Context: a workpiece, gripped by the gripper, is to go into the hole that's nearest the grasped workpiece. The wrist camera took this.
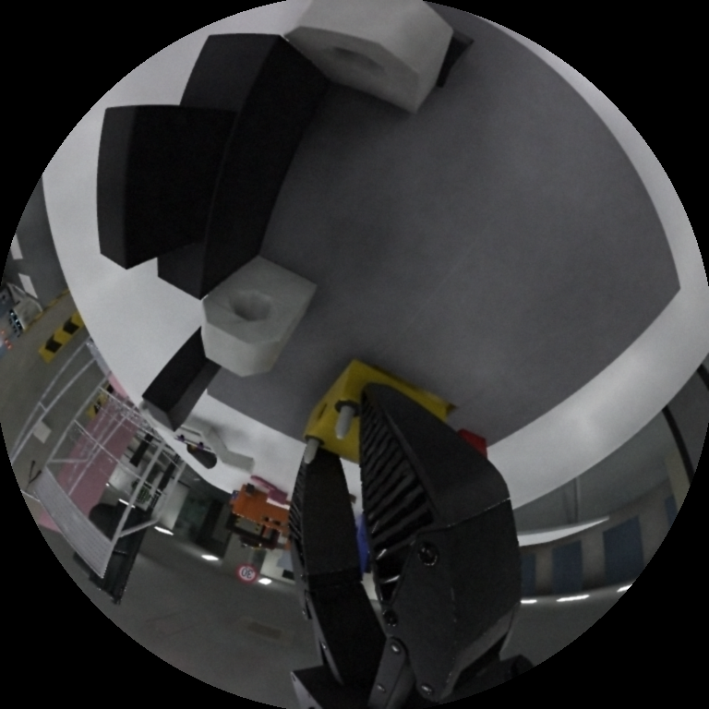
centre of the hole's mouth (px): (391, 412)
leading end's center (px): (374, 408)
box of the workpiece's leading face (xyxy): [314, 357, 445, 441]
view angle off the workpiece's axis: 56 degrees
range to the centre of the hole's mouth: 12.7 cm
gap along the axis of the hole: 5.2 mm
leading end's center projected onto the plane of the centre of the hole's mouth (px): (376, 399)
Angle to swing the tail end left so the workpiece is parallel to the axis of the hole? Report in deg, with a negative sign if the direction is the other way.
-1
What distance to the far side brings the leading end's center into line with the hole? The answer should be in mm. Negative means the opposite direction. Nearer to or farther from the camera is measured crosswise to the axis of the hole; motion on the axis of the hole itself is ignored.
9.6
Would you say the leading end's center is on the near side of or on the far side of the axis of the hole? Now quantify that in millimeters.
9.6 mm to the near side
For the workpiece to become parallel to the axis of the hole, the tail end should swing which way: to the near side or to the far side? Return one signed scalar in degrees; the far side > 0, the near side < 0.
-1
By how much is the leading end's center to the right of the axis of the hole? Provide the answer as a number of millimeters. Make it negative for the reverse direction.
-8.1
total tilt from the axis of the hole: 2 degrees
